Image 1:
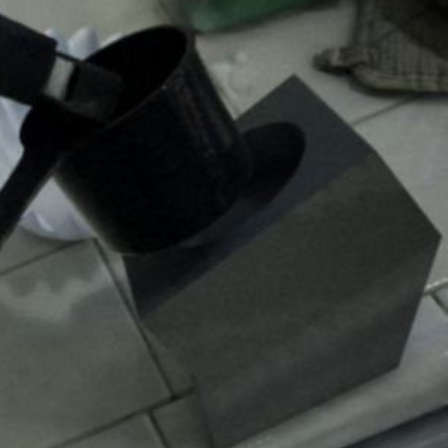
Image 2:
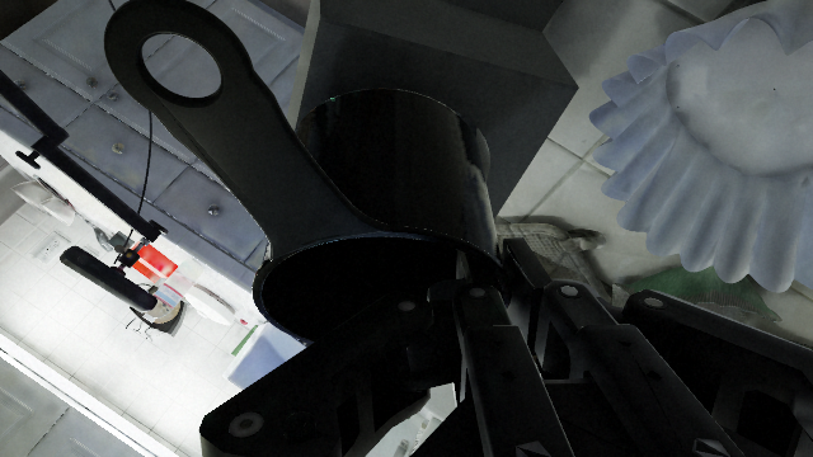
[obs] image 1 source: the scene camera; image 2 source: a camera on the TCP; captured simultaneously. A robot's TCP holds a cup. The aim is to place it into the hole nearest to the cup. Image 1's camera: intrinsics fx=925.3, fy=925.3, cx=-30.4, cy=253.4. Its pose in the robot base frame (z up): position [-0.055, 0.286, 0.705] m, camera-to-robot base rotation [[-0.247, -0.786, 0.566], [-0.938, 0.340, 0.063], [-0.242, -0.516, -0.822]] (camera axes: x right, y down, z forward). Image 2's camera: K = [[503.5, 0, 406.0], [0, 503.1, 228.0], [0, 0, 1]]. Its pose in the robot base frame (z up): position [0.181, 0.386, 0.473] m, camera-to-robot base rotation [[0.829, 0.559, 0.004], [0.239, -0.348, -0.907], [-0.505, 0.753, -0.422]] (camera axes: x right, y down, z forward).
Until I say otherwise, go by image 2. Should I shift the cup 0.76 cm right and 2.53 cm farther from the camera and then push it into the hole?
Not yet. Tilt the cup's tail end 7 degrees right and 6 degrees closer to the camera, pivoting on its leading end. Then make that move, and guide it straight in.
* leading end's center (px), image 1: (175, 200)
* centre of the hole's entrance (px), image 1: (228, 183)
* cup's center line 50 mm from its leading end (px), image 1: (116, 106)
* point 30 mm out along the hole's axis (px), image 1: (186, 135)
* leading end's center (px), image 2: (384, 160)
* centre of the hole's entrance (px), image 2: (406, 176)
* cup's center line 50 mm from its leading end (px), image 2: (382, 275)
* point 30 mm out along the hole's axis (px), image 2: (416, 226)
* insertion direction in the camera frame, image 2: [-0.13, -0.73, 0.68]
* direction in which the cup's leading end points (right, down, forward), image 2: [-0.02, -0.81, 0.59]
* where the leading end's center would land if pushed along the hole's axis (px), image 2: (380, 132)
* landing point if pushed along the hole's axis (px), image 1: (200, 228)
